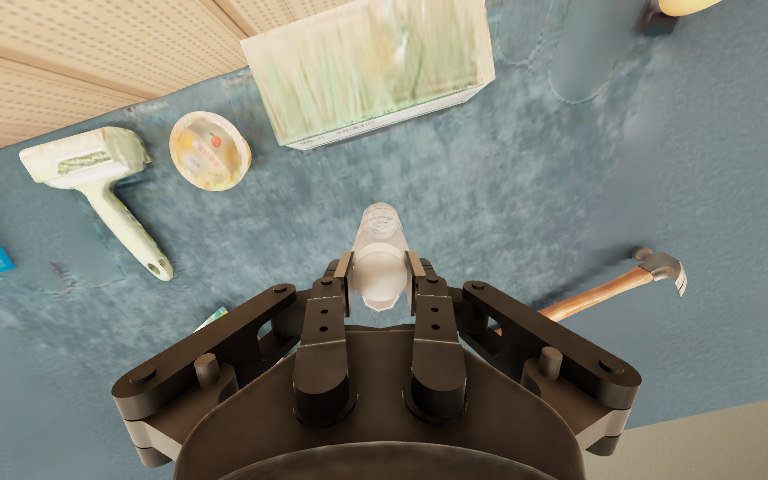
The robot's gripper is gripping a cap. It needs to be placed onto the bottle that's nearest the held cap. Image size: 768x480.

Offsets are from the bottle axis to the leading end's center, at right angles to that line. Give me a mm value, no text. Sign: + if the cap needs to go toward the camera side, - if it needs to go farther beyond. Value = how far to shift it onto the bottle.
-24
